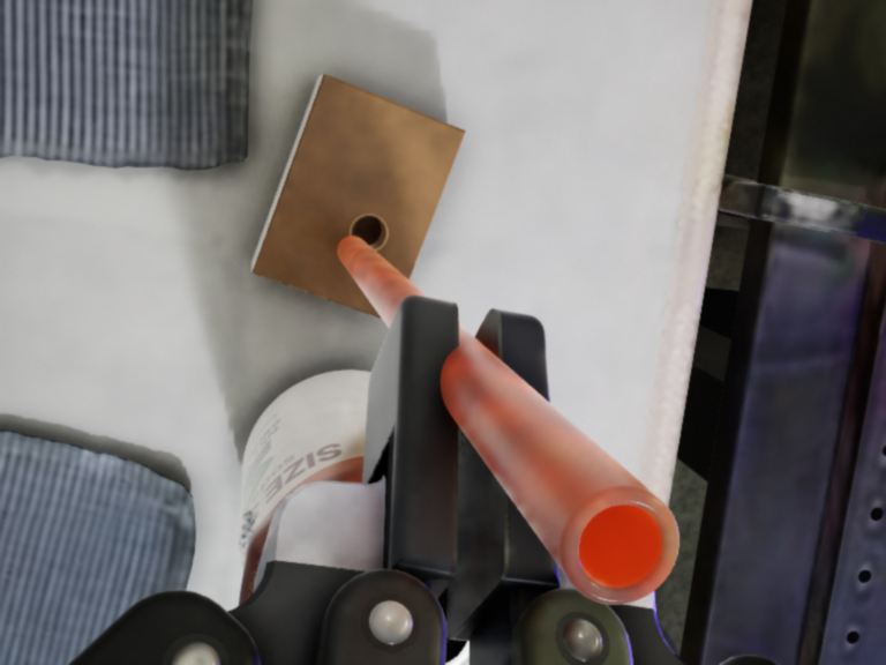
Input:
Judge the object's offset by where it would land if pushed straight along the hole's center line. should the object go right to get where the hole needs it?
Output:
yes
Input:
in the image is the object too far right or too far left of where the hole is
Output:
too far left
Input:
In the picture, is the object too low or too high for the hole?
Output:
It's too low in the picture.
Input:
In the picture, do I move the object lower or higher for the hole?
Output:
Move it higher in the picture.
